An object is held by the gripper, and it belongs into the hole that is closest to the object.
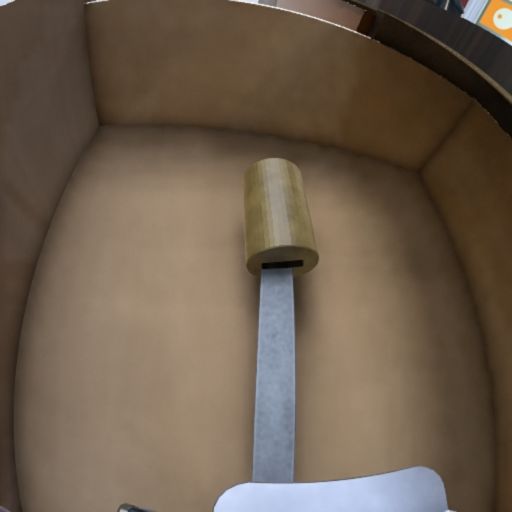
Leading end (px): x=276, y=269
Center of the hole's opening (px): x=283, y=264
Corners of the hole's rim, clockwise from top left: x=261, y=263, x=304, y=259, x=303, y=266, x=262, y=269
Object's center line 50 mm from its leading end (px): x=276, y=374
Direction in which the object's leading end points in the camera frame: [0.03, -0.88, 0.48]
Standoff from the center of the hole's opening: 2.2 mm
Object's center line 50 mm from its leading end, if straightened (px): x=286, y=374
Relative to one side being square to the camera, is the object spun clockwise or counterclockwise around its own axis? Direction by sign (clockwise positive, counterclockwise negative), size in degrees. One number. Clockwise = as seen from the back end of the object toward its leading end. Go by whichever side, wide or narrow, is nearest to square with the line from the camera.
-5.8
